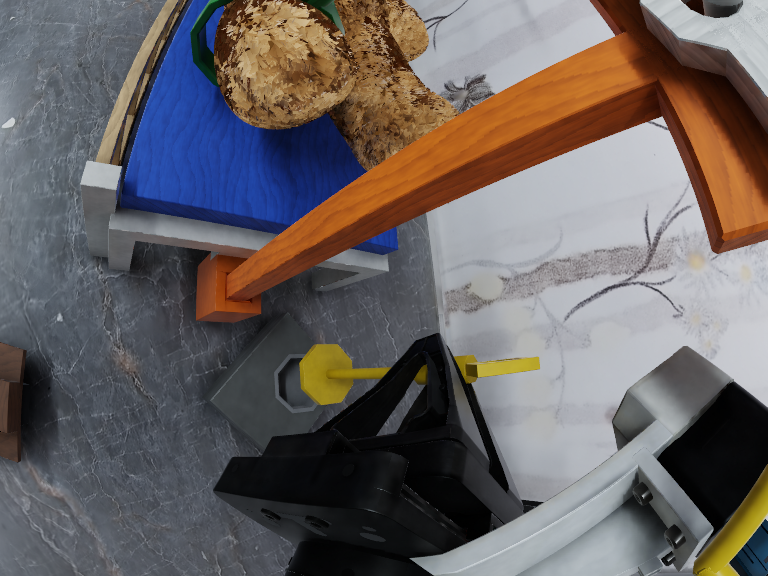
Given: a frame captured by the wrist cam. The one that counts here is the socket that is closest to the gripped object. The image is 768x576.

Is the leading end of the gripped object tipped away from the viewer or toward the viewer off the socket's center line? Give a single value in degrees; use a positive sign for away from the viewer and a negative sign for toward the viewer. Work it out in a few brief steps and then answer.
If it were straight, the gripped object would be seen about 34° from end-on
It's seen about 35° from end-on
Its rear end leans 35 - 34 = 1° away from the viewer, so its leading end points toward the viewer
=> -1
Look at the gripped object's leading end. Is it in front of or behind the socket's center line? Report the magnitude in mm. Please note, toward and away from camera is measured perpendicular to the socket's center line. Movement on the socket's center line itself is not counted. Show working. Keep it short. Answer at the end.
Leading end at (325, 374), socket at (301, 383)
Gap along the axis ≈ 51.1 mm
Pushed straight in, it lands at (288, 373)
Its miss has a component of 13.4 px toward the viewer
Scale that way ≈ 1.13 px/mm
Offset = 13.4 / 1.13 = 11.9 mm
=> in front, 11.9 mm
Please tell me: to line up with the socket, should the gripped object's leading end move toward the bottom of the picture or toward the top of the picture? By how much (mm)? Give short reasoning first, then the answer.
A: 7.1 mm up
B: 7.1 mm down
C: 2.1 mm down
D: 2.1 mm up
Leading end at (325, 374), socket at (301, 383)
Gap along the axis ≈ 51.1 mm
Pushed straight in, it lands at (288, 373)
Its miss has a component of 9.2 px toward the top of the picture
Scale that way ≈ 1.29 px/mm
Offset = 9.2 / 1.29 = 7.1 mm
=> B
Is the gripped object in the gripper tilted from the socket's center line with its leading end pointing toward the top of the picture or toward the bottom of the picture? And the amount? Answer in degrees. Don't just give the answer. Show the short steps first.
Leading end at (325, 374)
50 mm back along its center line: (379, 373)
If it were straight, that would be at (377, 374)
The difference has a component of 0.8 px toward the top of the picture
At about 1.86 px/mm, that's 0.8 / 1.86 = 0.4 mm
Its rear end leans asin(0.4 / 50) = 0° that way
=> 0°
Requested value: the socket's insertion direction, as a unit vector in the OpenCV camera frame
[-0.69, 0.19, 0.70]
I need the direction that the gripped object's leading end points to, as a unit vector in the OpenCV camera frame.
[-0.70, 0.19, 0.69]
